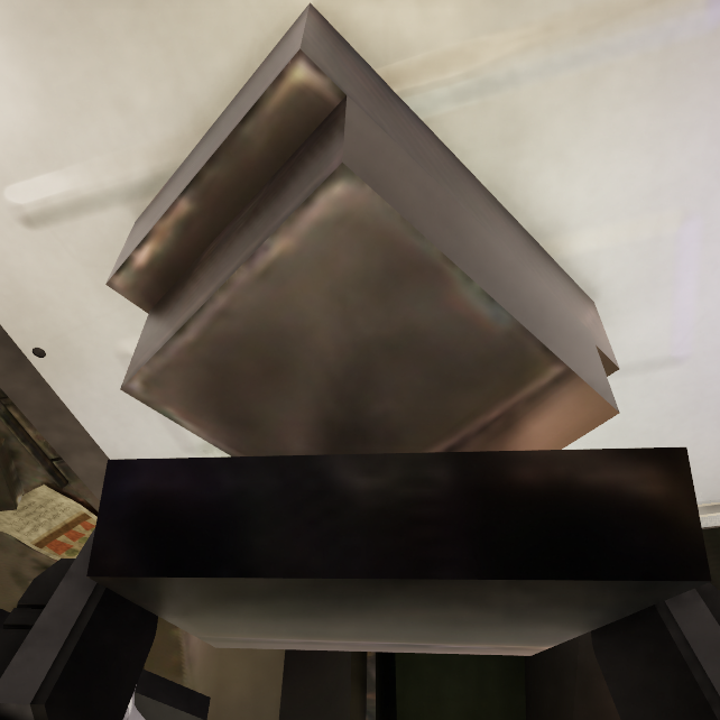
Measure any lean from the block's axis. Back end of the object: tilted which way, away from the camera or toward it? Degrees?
Away from the camera, 20°

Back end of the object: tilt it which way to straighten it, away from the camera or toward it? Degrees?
Toward the camera, 20°

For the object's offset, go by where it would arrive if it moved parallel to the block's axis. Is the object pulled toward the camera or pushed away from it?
pulled

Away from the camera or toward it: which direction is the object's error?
Toward the camera.

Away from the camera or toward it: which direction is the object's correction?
Away from the camera.
